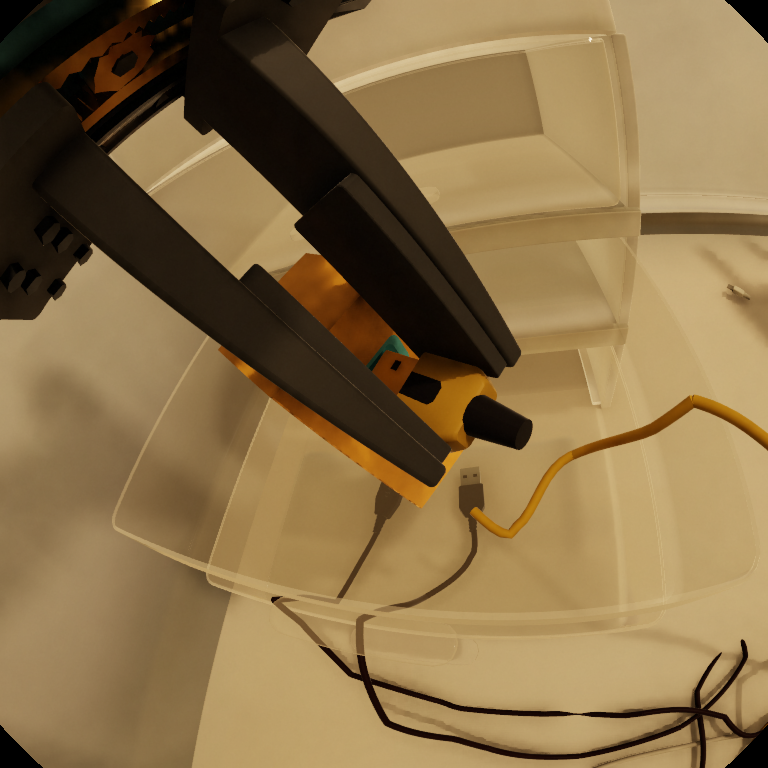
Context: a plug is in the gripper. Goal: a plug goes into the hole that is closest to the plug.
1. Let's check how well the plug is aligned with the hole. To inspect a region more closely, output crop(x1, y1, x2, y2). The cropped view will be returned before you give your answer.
crop(240, 260, 600, 620)
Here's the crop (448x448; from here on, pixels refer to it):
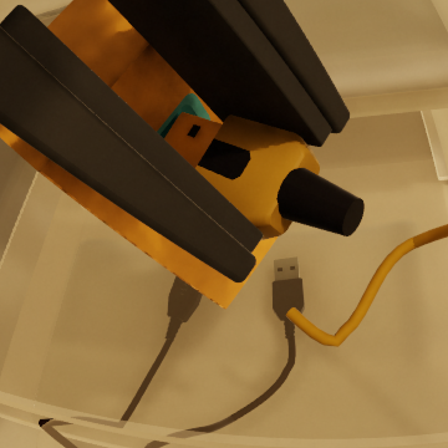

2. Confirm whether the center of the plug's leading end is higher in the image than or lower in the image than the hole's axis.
Higher

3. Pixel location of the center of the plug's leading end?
[171, 143]

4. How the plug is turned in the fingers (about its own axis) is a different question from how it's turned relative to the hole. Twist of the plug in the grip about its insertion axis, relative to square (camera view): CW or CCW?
CCW

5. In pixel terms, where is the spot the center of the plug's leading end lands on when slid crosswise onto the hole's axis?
[178, 153]

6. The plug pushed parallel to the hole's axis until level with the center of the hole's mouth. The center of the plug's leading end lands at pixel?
[162, 139]

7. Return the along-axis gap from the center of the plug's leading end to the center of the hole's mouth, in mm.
2.6

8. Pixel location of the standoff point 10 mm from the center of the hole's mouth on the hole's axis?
[206, 168]

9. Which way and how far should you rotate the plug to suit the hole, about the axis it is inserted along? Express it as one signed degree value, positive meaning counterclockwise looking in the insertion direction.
-7°

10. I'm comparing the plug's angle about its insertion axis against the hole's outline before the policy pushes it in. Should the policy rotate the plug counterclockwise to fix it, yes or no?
No.

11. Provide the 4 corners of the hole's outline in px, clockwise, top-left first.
[187, 100], [205, 127], [152, 196], [129, 173]

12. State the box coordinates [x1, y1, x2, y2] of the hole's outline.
[129, 100, 205, 196]

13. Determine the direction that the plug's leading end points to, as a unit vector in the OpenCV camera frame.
[-0.60, -0.26, 0.75]

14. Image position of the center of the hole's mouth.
[169, 149]

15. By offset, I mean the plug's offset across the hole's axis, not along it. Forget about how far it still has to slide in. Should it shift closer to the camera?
No

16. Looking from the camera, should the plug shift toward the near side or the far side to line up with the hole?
Far side

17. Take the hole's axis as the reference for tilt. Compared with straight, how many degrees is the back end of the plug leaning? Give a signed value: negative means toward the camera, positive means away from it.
-9°

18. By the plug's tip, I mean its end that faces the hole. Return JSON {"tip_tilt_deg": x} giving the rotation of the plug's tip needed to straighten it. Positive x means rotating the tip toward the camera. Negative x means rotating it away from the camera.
{"tip_tilt_deg": 9}

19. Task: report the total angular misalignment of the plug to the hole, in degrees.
10
